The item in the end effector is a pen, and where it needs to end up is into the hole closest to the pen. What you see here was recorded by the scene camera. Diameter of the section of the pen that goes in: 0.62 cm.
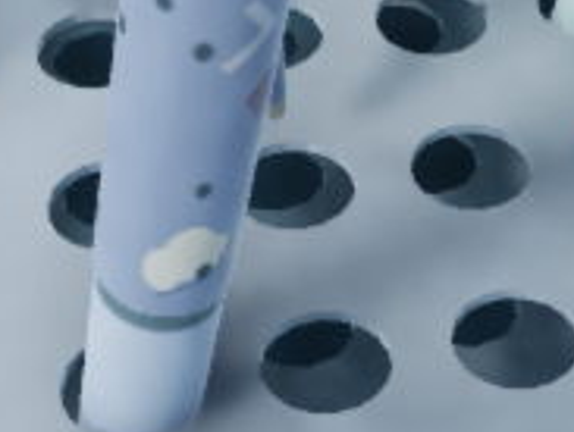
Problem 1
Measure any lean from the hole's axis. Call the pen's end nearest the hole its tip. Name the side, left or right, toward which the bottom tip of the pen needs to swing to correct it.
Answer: left
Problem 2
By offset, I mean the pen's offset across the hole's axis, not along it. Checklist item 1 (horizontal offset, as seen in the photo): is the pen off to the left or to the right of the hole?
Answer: Left
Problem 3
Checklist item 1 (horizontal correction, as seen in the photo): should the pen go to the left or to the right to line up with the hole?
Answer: Right
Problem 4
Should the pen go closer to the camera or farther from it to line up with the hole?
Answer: Closer
